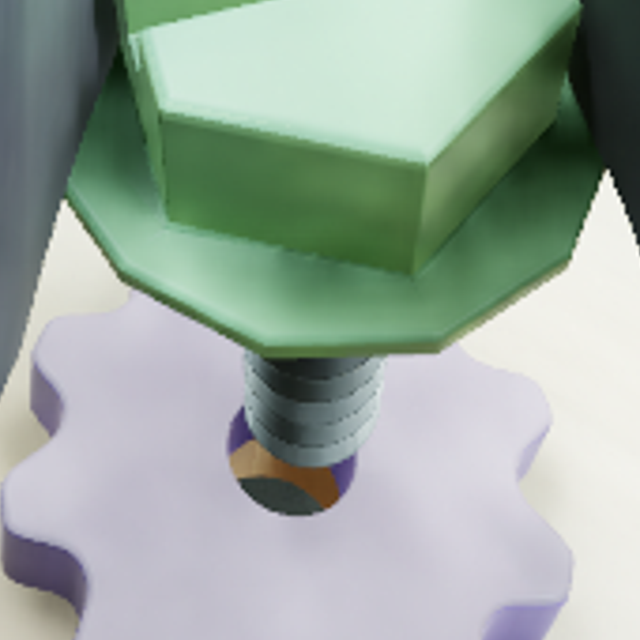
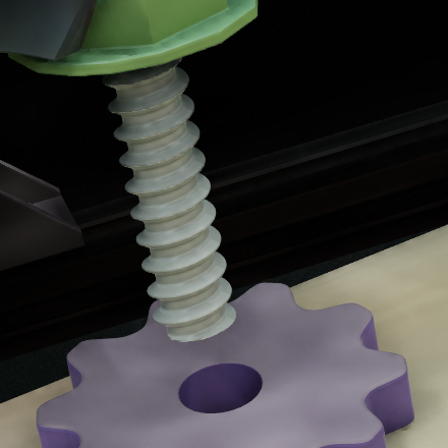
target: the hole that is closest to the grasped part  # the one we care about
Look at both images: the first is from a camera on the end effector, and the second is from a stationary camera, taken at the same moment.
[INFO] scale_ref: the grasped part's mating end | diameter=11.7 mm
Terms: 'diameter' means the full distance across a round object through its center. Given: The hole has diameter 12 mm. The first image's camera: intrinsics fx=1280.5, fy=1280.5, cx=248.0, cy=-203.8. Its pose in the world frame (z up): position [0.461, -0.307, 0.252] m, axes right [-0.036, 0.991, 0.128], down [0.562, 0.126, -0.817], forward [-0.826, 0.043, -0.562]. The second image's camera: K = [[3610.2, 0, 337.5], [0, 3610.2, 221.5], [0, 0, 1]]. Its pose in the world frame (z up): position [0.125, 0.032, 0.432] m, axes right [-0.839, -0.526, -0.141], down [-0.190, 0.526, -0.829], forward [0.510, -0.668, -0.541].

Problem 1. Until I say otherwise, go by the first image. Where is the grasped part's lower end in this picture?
[305, 405]

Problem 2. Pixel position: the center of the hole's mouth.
[292, 448]

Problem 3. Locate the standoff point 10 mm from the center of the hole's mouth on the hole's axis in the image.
[308, 388]

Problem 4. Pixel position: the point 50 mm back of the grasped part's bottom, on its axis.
[322, 46]

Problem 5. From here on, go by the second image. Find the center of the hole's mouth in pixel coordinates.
[220, 387]

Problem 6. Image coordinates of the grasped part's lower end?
[200, 326]

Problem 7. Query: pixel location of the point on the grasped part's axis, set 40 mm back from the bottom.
[146, 64]

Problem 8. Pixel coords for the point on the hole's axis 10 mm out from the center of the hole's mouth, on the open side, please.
[208, 330]

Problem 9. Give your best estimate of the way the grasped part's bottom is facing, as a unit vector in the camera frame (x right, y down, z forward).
[0.17, 0.91, 0.38]

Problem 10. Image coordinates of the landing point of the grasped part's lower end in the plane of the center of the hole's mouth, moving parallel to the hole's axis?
[212, 383]

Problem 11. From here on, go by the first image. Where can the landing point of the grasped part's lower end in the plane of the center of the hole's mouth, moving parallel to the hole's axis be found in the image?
[288, 465]

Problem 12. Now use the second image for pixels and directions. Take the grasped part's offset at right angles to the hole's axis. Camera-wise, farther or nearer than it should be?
Farther

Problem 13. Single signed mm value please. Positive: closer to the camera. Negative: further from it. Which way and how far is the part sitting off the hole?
-1.3

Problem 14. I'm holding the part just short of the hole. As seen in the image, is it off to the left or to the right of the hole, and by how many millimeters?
To the left, 1.0 mm

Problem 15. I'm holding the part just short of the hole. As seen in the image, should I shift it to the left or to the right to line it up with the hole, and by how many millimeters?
To the right, 1.0 mm

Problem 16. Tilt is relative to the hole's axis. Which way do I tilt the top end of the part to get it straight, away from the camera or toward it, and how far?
Toward the camera, 10 degrees

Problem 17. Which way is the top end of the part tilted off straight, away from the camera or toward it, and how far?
Away from the camera, 10 degrees

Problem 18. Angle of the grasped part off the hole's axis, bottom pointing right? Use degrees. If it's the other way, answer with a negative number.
0
